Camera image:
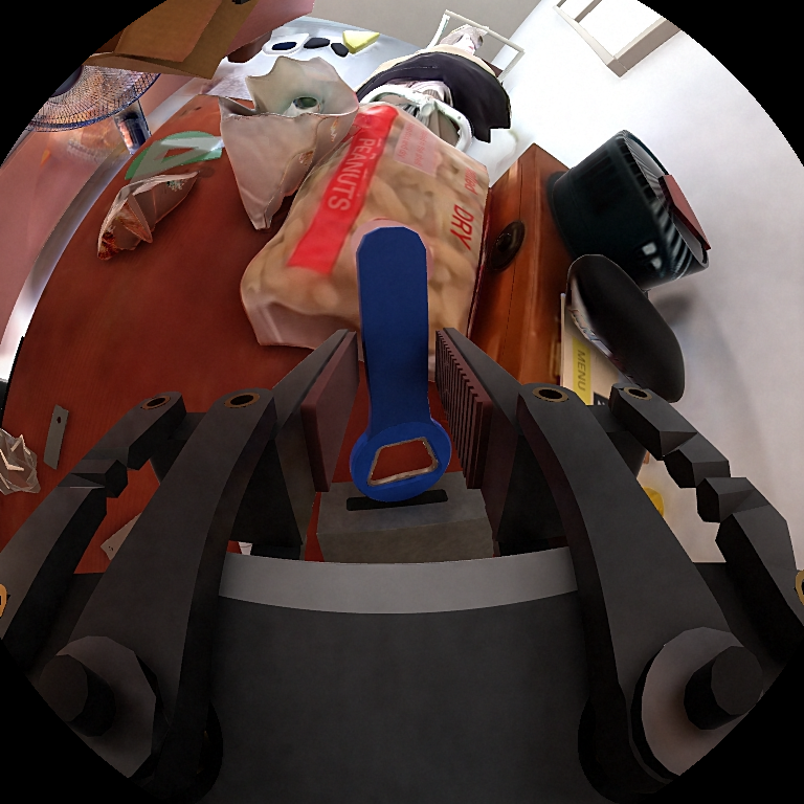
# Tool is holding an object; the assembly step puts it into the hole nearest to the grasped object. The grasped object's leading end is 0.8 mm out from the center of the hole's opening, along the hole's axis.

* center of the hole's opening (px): (397, 500)
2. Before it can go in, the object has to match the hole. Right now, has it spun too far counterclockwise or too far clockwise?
counterclockwise
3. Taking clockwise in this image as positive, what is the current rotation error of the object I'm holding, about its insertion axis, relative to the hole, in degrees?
-11.0°
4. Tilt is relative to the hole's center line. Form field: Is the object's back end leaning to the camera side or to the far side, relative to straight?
The back end leans 5.8° to the camera side.
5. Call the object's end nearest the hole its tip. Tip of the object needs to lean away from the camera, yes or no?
No
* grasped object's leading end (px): (403, 496)
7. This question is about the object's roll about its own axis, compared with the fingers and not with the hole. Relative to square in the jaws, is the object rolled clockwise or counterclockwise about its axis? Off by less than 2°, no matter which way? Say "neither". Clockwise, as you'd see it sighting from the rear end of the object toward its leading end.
counterclockwise
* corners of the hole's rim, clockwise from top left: (346, 497), (444, 488), (449, 501), (346, 511)
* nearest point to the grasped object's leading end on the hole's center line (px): (397, 499)
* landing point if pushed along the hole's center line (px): (403, 497)
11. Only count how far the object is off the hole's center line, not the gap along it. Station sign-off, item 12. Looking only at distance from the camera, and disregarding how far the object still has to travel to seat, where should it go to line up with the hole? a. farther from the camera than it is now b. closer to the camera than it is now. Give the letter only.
b
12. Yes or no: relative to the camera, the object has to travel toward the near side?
Yes
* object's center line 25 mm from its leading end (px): (401, 460)
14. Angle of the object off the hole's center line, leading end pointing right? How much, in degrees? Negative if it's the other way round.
1.0
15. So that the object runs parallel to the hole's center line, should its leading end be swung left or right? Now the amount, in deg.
1.0° left
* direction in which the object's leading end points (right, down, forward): [0.04, 0.86, 0.50]
